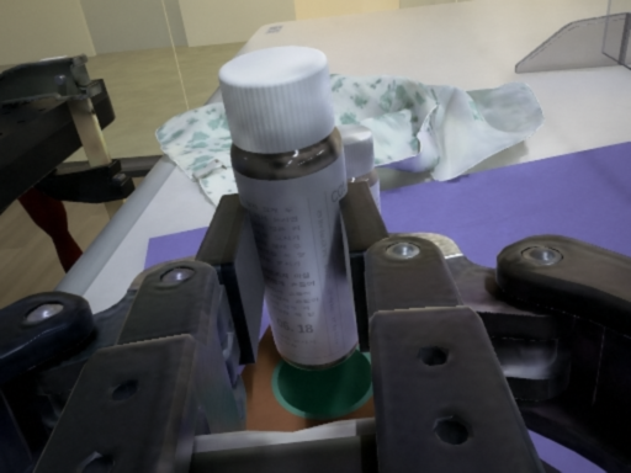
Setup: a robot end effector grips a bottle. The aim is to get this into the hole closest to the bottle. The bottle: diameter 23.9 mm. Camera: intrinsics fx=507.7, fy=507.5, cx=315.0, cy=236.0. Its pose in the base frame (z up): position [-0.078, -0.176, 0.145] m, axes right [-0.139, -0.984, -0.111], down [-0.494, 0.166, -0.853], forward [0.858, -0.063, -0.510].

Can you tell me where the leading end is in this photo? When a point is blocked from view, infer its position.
(318, 339)

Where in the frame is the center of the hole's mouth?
(324, 375)

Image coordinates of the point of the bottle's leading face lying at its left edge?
(277, 345)

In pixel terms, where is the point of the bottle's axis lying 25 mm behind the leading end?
(307, 272)

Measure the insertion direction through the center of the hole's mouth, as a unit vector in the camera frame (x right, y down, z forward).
[0.11, 0.85, 0.51]

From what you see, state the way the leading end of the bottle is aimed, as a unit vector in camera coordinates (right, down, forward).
[0.12, 0.79, 0.60]

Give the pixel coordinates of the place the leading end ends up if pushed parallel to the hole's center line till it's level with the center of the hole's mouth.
(321, 359)

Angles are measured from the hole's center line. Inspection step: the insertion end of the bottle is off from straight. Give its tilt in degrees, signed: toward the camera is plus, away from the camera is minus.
-6°

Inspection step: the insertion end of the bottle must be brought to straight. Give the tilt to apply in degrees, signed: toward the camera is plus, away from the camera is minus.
6°

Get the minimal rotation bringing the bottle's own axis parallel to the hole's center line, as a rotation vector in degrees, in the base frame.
[1, 6, 0]

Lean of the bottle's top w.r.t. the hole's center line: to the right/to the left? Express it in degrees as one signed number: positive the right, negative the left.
-1

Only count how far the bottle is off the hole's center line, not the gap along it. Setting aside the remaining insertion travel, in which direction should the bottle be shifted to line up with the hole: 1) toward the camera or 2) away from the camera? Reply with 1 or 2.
1

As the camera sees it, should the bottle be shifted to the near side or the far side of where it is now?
the near side

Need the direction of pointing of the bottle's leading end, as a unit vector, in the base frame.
[0.10, -0.02, -0.99]

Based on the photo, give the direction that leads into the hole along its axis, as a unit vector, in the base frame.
[0.00, 0.00, -1.00]

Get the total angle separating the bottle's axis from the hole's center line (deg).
6 degrees
